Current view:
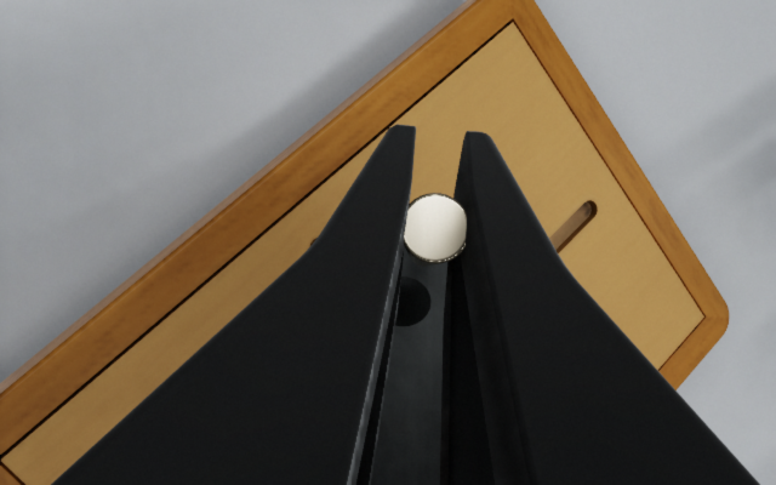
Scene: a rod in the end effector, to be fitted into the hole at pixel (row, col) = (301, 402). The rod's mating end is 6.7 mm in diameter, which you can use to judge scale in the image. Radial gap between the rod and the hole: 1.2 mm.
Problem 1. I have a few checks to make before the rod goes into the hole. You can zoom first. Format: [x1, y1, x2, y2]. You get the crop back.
[280, 80, 590, 390]
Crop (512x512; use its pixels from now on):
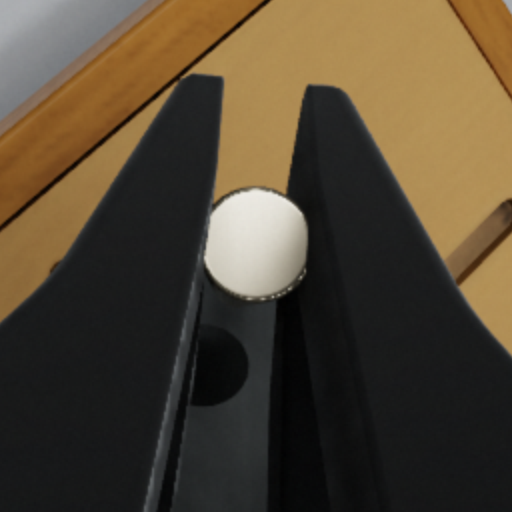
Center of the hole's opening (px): [201, 364]
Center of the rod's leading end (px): [237, 281]
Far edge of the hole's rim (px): [204, 324]
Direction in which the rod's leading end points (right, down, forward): [0.02, 0.07, 1.00]
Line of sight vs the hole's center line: 29 degrees
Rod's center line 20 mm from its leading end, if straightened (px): [247, 153]
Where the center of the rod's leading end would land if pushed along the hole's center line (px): [235, 301]
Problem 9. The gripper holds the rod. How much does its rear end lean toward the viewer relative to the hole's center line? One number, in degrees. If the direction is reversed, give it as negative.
29
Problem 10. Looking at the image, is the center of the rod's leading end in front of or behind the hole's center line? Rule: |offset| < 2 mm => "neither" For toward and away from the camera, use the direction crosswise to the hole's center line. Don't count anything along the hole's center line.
Behind
